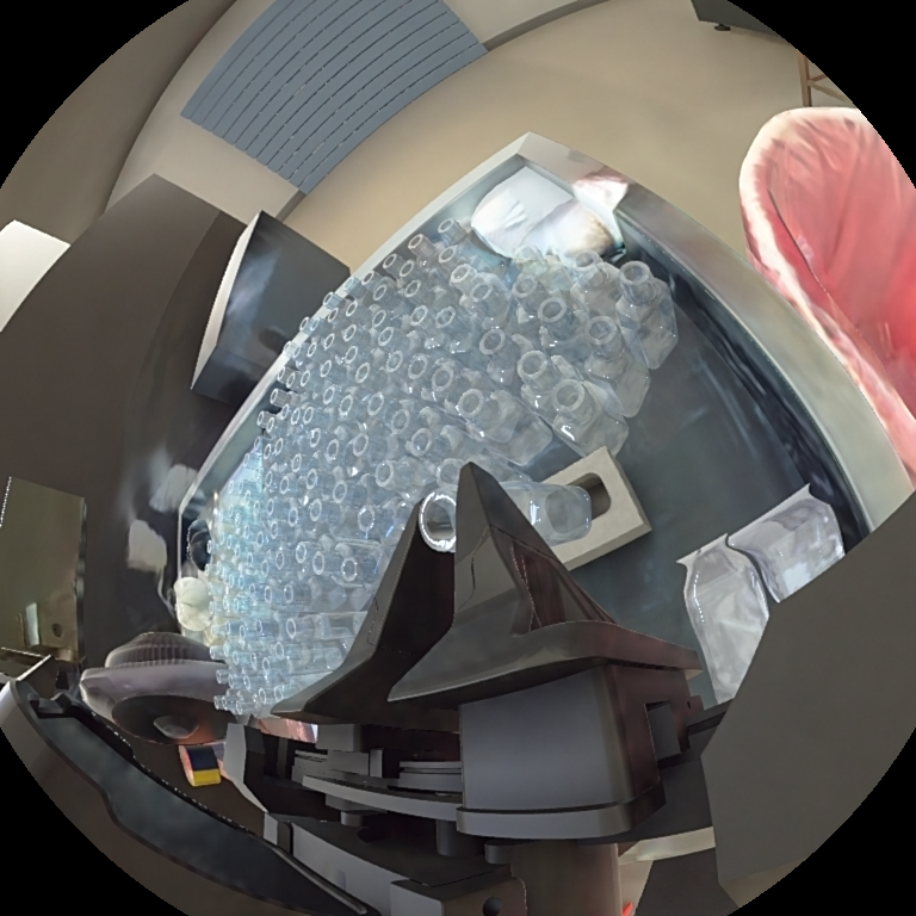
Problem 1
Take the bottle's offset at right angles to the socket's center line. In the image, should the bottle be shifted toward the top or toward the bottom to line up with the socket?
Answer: Toward the top
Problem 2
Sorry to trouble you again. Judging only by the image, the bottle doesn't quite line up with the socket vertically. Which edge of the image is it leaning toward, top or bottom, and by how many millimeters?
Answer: Bottom, 8.3 mm
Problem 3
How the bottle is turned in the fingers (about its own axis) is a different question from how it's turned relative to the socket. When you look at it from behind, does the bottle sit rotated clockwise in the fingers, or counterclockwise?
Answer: clockwise
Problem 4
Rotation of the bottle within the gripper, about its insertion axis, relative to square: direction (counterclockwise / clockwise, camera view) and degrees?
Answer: clockwise, 29°
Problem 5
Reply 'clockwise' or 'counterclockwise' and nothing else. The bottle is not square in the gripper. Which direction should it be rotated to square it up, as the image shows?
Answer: counterclockwise
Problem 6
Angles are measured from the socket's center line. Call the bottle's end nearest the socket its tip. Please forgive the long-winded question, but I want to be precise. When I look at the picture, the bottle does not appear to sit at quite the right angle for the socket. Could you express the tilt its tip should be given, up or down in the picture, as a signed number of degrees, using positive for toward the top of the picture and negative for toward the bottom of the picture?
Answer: -9°
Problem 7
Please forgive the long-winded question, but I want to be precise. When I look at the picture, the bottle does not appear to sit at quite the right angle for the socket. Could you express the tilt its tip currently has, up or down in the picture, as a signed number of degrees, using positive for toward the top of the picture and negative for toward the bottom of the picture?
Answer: +9°
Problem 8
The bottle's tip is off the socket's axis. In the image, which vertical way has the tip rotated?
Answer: Up
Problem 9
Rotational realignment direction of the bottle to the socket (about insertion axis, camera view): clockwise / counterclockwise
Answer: counterclockwise
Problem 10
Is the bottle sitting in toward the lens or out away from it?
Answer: in
